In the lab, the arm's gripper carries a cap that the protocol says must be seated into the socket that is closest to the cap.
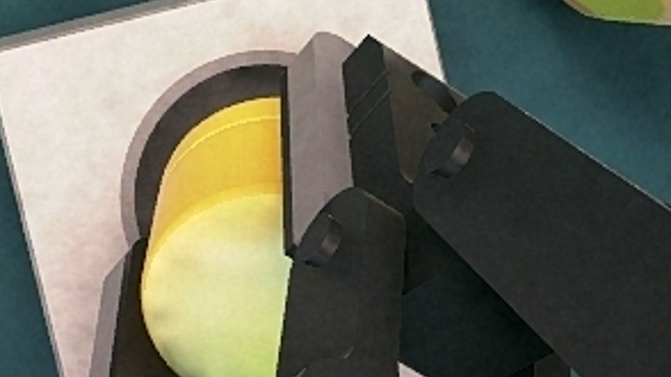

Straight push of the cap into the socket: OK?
No. Swing the cap's back end 15 deg to the right and 24 deg toward the top of the picture, pivoting on its leading end. Then push it straight in.

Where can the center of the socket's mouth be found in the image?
[263, 193]

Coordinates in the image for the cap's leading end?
[287, 208]

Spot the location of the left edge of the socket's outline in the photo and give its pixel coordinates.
[134, 197]

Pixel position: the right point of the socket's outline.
[389, 190]

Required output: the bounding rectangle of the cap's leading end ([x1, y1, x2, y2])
[160, 96, 416, 313]

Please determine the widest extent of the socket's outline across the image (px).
262

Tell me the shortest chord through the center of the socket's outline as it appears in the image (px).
252

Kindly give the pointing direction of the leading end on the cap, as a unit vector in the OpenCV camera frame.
[0.09, -0.41, 0.91]

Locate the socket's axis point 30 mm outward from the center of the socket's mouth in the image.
[312, 233]

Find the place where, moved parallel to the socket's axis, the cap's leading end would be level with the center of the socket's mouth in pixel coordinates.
[262, 189]

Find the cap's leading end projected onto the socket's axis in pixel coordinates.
[288, 213]
